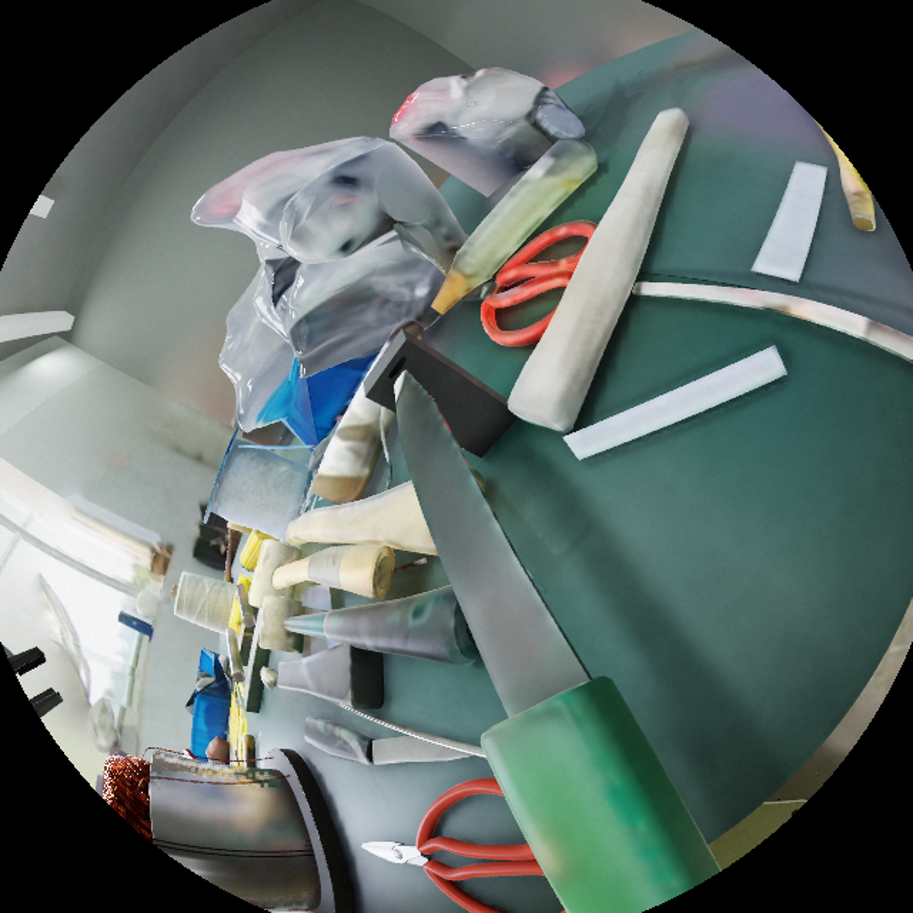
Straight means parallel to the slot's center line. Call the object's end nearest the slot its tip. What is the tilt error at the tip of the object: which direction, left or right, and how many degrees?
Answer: Left, 5°
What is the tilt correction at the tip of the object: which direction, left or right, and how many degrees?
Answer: Right, 5°
